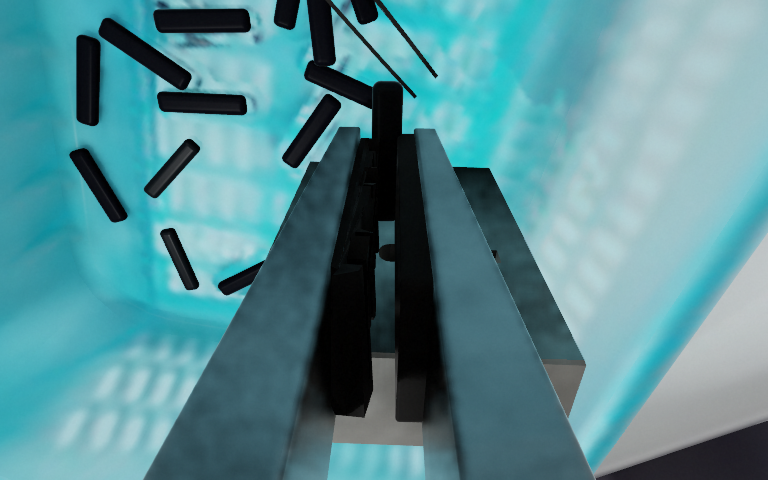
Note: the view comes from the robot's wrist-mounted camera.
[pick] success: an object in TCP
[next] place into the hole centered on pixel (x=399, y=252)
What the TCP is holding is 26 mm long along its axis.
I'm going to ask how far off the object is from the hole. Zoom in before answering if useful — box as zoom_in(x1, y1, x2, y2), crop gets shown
zoom_in(150, 40, 510, 400)
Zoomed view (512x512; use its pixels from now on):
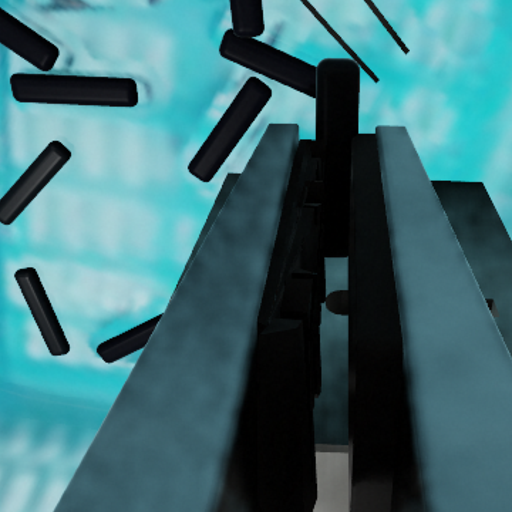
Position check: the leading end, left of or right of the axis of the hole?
left
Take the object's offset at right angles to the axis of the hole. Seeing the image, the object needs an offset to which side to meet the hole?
The right
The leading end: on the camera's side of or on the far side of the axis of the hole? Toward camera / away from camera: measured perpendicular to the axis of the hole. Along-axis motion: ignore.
camera's side
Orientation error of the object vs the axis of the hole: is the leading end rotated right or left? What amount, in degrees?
right, 1 degree
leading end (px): [334, 255]
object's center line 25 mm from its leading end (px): [338, 68]
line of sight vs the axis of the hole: 59 degrees
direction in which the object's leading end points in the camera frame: [-0.02, 0.86, 0.50]
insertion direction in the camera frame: [-0.03, 0.87, 0.50]
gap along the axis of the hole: 11.9 mm
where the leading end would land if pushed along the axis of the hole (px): [331, 327]
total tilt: 1 degree
